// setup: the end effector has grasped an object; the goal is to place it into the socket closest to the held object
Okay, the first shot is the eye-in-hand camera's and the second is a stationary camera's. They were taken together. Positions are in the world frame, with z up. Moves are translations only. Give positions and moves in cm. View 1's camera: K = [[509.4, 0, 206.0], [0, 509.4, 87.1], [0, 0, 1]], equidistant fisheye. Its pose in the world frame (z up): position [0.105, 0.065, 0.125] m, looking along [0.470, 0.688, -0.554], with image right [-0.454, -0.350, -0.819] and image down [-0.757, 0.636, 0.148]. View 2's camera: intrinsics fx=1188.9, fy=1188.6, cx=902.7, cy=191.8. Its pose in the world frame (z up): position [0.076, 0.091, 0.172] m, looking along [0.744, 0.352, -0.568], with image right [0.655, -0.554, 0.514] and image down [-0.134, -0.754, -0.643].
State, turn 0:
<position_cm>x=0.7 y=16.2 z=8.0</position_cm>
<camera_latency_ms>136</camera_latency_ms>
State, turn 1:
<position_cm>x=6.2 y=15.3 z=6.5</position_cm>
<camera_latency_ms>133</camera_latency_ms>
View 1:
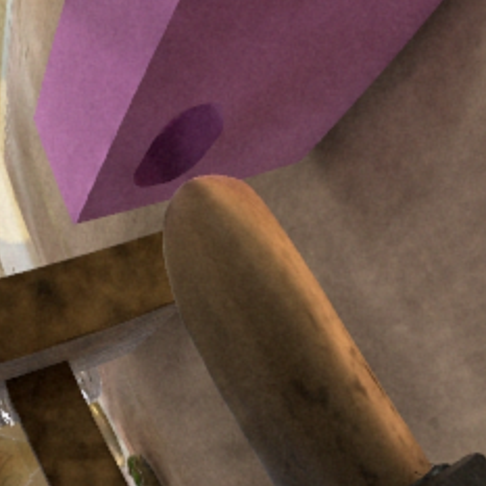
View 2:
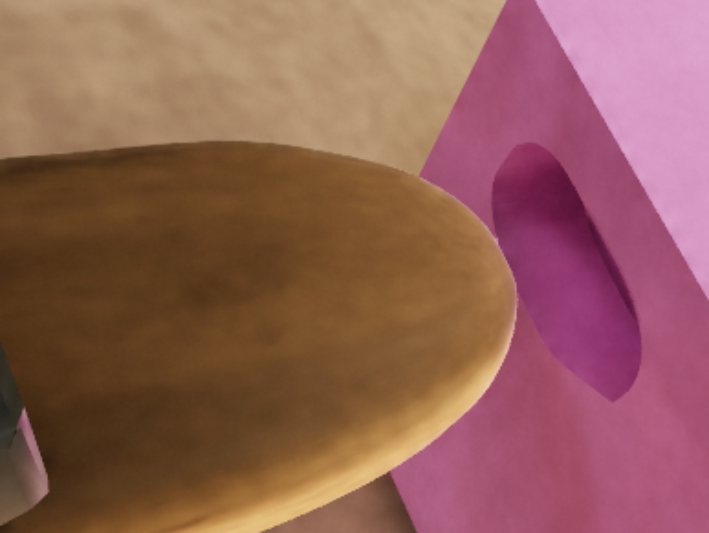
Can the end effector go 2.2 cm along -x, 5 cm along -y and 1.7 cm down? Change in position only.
x=-2.2 y=-5.0 z=-1.7

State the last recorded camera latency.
133 ms

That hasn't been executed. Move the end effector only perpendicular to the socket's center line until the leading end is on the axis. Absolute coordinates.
x=6.2 y=15.3 z=6.2
